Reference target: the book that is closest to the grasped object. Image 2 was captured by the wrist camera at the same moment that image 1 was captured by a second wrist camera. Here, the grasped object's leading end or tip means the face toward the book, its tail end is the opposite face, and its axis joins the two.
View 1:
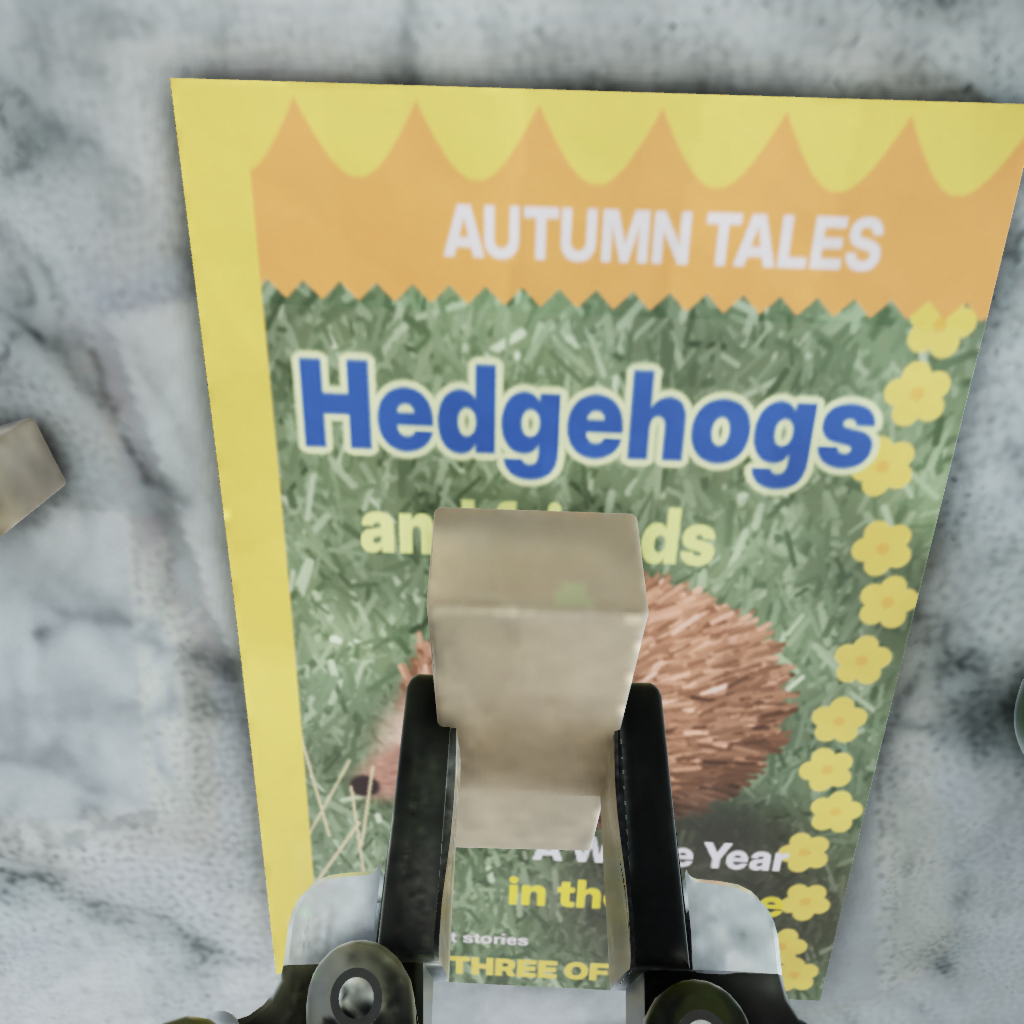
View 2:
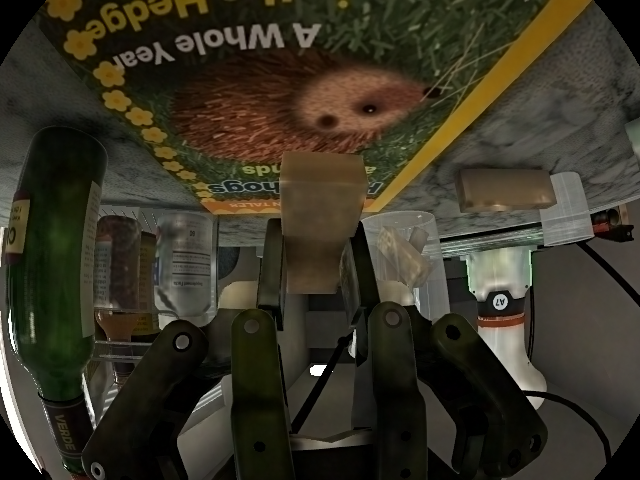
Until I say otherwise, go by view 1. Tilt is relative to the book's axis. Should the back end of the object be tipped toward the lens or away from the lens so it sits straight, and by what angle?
Toward the lens, 25.6°

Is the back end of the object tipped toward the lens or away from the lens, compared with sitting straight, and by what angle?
Away from the lens, 25.6°

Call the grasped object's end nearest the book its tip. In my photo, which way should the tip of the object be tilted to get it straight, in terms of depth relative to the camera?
Away from the camera

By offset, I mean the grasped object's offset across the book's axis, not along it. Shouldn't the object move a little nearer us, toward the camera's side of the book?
No

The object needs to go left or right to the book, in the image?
Right

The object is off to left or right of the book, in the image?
Left

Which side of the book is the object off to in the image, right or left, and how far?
Left, 7 mm
